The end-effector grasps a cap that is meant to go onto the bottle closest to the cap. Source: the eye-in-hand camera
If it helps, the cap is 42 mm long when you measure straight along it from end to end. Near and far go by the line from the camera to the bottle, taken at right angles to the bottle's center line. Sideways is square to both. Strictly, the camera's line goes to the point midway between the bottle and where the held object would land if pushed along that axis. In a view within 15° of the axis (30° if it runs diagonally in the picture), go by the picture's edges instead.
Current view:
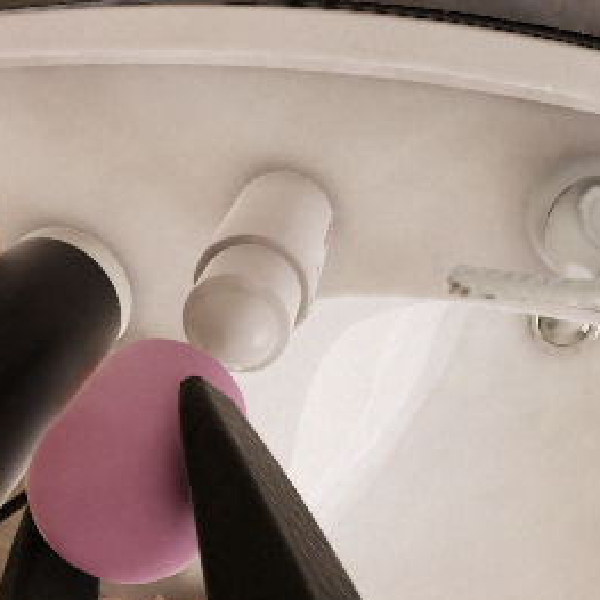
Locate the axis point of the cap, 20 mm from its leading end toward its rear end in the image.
(139, 462)
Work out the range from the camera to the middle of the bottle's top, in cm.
18.0 cm
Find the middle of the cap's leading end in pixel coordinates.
(166, 414)
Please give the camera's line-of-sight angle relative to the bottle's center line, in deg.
31
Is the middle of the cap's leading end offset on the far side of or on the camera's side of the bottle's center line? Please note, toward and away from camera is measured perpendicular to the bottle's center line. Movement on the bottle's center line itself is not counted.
Far side
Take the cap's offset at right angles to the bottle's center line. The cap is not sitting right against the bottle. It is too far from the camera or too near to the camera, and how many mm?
Too far from the camera, by 2.5 mm.
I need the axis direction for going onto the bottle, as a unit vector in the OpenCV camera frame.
[0.27, -0.55, 0.79]
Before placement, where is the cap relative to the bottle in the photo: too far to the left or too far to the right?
It's too far to the left.
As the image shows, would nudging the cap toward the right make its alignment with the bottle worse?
No
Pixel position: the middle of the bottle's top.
(226, 344)
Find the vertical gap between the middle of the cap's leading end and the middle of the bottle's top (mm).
34.0
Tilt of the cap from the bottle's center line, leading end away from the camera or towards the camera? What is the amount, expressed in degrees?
6° away
